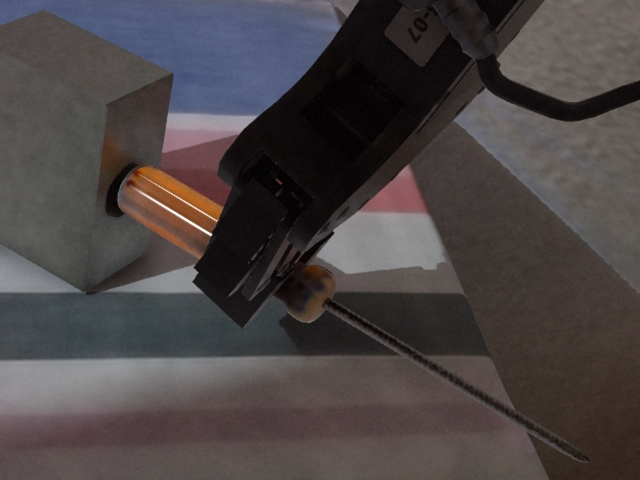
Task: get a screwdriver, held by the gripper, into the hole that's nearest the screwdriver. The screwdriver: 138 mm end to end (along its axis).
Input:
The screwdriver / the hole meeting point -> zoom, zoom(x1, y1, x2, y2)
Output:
zoom(60, 110, 210, 260)
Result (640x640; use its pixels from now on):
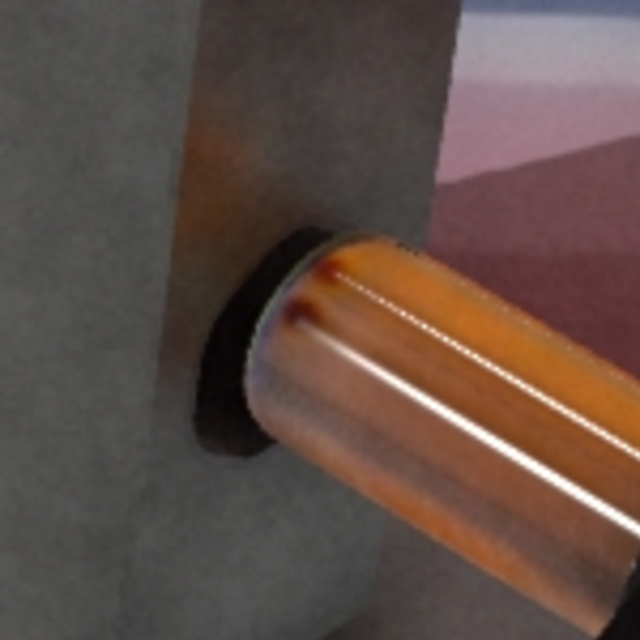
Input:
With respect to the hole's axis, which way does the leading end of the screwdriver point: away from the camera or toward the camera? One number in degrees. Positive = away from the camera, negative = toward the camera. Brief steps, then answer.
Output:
Leading end at (293, 312)
20 mm back along its center line: (549, 466)
If it were straight, that would be at (549, 449)
The difference has a component of 8.9 px away from the camera
At about 7.16 px/mm, that's 8.9 / 7.16 = 1.2 mm
Its tail end leans asin(1.2 / 20) = 3° that way, so its leading end points toward the camera
Answer: -3
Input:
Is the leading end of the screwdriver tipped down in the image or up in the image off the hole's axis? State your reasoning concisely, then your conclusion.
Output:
Leading end at (293, 312)
20 mm back along its center line: (549, 466)
If it were straight, that would be at (549, 449)
The difference has a component of 15.4 px down in the image
At about 16.37 px/mm, that's 15.4 / 16.37 = 0.9 mm
Its tail end leans asin(0.9 / 20) = 3° that way, so its leading end points up in the image
Answer: Up
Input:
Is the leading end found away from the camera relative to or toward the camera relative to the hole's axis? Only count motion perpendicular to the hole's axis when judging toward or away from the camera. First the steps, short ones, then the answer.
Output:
Leading end at (293, 312), hole at (278, 343)
Gap along the axis ≈ 0.9 mm
Pushed straight in, it lands at (282, 306)
Its miss has a component of 13.8 px toward the camera
Scale that way ≈ 7.85 px/mm
Offset = 13.8 / 7.85 = 1.8 mm
Answer: Toward
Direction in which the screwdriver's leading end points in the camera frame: [-0.83, -0.49, 0.28]
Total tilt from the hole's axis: 4°
